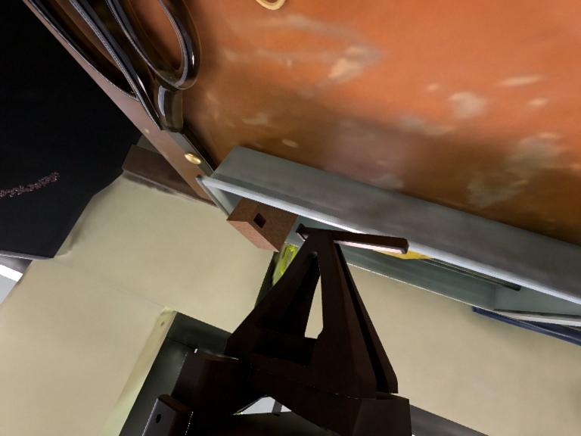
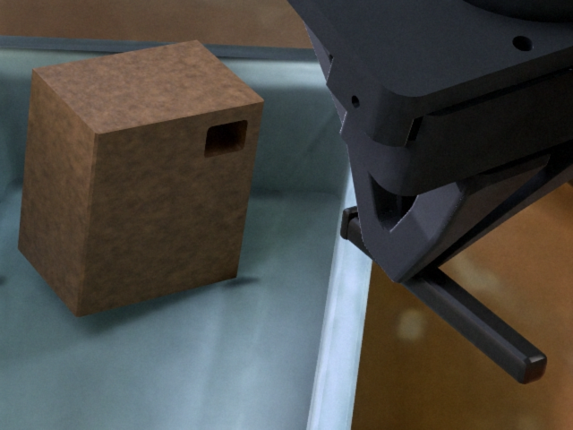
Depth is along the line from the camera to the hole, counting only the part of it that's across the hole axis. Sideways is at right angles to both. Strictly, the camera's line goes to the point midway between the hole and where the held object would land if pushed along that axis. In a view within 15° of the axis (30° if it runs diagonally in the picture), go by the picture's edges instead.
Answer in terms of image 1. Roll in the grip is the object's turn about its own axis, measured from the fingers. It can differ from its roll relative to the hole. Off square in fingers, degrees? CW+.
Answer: +6°

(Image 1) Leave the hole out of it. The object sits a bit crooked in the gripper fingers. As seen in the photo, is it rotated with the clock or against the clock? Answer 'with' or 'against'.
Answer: with

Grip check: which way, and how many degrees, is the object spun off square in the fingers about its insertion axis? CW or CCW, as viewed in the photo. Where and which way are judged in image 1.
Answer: CW 6°

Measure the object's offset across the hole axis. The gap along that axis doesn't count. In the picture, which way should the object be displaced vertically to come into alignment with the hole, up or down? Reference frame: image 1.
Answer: Up

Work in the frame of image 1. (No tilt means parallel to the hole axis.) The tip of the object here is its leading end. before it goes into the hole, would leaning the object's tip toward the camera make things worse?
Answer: no

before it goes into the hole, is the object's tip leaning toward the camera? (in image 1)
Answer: no

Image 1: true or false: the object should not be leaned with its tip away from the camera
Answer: true

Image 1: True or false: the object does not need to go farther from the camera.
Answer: False

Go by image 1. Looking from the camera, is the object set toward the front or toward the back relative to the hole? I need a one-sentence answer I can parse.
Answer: It is set toward the front.

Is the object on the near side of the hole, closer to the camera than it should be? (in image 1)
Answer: Yes

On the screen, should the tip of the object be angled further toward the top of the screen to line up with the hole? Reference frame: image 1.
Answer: No

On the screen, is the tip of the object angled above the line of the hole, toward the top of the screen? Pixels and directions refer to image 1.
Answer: Yes
